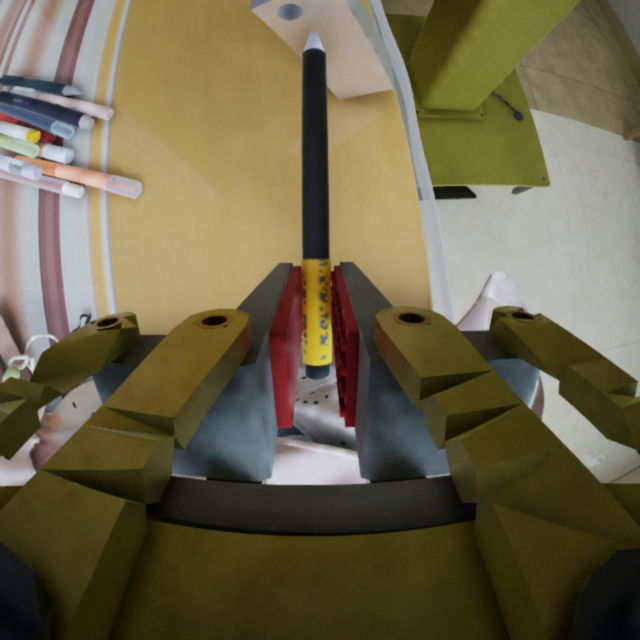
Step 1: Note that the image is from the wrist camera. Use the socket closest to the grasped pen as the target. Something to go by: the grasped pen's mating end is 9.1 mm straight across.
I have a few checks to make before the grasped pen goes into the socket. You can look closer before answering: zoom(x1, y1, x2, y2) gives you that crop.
zoom(270, 0, 380, 110)
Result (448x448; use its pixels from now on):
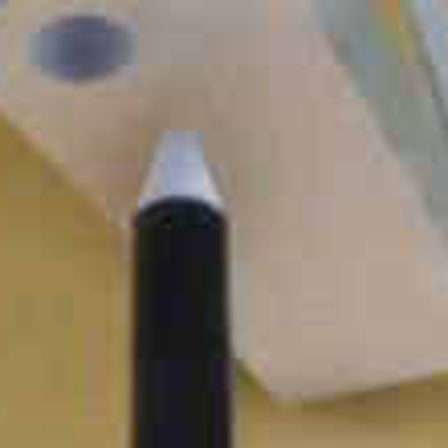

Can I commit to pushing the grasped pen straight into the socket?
Not yet. Swing the grasped pen's tail end 2° nearer to the camera, pivoting on its leading end. Shift the grasped pen 9.2 mm to the left and 8.6 mm nearer to the camera. Then push it straight in.
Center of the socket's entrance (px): [80, 49]
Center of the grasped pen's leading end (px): [178, 126]
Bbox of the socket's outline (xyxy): [27, 15, 133, 82]
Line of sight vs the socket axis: 42°
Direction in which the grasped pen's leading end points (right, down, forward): [-0.01, -0.99, -0.15]

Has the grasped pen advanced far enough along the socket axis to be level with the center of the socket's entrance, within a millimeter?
No
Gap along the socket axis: 3.6 mm
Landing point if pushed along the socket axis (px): [177, 103]
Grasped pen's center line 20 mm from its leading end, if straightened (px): [183, 269]
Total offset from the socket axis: 12.6 mm
